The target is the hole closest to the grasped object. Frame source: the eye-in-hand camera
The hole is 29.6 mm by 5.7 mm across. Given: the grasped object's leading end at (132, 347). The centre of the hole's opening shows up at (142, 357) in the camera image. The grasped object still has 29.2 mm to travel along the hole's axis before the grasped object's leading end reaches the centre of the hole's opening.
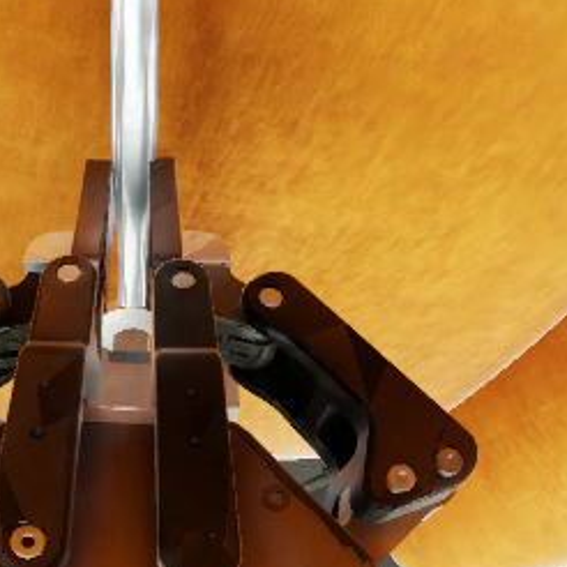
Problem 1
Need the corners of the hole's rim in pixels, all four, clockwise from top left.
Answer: (108, 350), (177, 351), (177, 363), (107, 362)
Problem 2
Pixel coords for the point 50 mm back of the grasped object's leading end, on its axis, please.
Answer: (133, 255)
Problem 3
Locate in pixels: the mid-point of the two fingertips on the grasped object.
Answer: (134, 187)
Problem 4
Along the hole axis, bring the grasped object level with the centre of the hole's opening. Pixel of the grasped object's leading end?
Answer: (134, 377)
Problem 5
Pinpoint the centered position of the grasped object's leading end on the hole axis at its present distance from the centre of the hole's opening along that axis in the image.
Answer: (142, 325)
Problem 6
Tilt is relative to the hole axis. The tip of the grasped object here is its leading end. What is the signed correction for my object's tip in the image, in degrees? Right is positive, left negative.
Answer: 2°
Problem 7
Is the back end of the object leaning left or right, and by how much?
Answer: Right, 2°
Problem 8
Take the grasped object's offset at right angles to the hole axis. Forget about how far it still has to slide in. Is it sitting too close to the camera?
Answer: Yes
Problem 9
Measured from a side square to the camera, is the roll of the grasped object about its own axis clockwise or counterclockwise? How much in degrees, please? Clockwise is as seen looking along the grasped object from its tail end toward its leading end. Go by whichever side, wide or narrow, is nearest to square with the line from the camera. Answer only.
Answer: Counterclockwise, 2°
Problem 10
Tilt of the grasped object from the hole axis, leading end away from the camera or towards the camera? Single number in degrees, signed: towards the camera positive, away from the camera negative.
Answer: 9
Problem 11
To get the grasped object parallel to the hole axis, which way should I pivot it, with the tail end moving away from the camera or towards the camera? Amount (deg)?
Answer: Towards, 9°
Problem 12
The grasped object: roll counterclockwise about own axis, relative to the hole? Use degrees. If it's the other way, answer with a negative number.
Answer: 3
